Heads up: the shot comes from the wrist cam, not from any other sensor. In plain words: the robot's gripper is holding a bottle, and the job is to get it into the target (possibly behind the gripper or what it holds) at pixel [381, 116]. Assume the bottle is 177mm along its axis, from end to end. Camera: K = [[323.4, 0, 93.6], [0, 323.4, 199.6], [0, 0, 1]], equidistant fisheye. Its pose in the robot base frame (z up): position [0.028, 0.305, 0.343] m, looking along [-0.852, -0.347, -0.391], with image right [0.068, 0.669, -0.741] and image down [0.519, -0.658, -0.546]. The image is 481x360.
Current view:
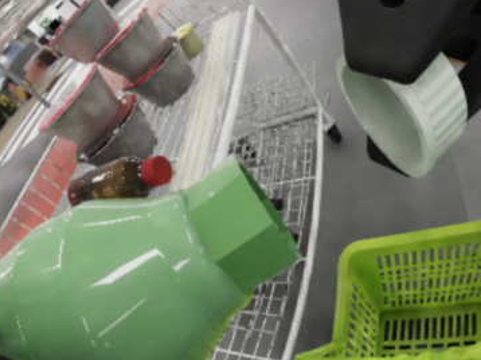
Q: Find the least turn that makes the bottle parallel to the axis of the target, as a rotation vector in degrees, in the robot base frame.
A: [-1, 0, 1]

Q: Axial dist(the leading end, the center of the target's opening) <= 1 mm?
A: no

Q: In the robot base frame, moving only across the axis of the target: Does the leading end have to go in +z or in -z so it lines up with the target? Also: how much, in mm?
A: -z, 5 mm

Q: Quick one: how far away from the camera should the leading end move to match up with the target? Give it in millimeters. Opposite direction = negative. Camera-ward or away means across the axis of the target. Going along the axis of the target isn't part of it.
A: 7

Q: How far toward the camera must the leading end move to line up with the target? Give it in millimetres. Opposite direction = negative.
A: -7

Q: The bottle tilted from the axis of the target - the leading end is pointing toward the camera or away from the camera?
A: toward
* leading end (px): (270, 207)
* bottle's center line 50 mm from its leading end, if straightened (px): (100, 314)
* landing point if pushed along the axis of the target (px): (390, 108)

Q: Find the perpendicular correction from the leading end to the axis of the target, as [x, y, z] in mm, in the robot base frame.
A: [-4.8, 0.6, -5.3]
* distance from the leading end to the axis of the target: 7 mm
